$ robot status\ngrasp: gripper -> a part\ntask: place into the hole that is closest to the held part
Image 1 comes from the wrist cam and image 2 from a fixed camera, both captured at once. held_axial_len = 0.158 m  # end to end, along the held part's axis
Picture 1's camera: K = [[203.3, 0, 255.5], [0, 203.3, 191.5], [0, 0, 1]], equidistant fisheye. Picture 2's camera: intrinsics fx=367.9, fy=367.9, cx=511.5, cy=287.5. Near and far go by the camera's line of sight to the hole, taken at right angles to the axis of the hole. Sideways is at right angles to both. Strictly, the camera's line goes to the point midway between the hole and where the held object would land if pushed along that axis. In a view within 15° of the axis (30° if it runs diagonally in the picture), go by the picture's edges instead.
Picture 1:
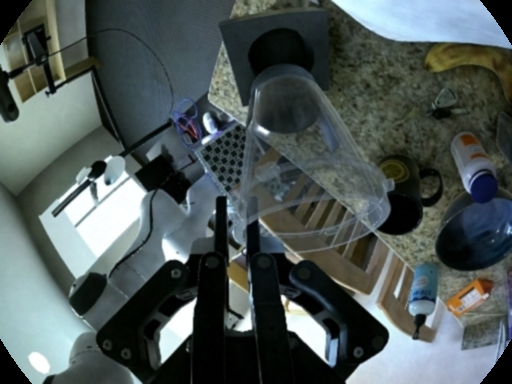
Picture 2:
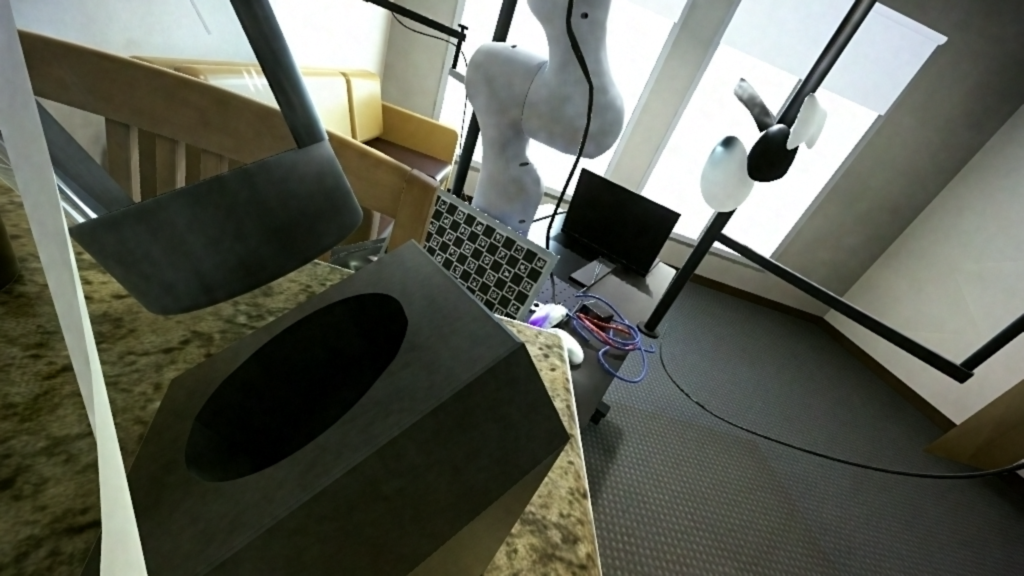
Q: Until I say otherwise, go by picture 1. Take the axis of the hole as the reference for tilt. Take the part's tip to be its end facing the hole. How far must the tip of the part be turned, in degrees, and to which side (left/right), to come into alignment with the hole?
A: 6 degrees, left
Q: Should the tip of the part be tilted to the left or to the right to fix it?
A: The tip should be tilted to the left.
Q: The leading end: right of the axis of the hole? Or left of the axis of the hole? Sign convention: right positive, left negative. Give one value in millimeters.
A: -18.5
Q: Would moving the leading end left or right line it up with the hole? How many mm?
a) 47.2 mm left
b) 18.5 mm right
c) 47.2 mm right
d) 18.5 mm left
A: b
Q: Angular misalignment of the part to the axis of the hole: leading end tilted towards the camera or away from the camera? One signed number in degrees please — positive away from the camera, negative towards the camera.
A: 0
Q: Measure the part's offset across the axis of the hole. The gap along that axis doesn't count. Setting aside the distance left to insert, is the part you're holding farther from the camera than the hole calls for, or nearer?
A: Farther
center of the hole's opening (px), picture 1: [282, 58]
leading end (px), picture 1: [284, 92]
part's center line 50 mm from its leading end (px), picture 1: [291, 119]
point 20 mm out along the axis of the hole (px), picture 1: [286, 64]
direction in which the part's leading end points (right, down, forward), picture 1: [-0.03, -0.86, 0.52]
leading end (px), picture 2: [269, 257]
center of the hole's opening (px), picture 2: [302, 366]
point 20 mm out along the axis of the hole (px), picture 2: [260, 325]
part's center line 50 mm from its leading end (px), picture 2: [167, 111]
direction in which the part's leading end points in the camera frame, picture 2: [0.28, 0.83, 0.49]
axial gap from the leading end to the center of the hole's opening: 29.9 mm
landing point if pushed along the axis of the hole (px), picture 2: [321, 316]
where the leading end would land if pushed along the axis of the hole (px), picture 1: [278, 81]
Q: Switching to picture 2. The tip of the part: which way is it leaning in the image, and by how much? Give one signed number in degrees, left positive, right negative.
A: 6°
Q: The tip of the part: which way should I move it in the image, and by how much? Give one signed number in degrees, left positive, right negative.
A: -6°
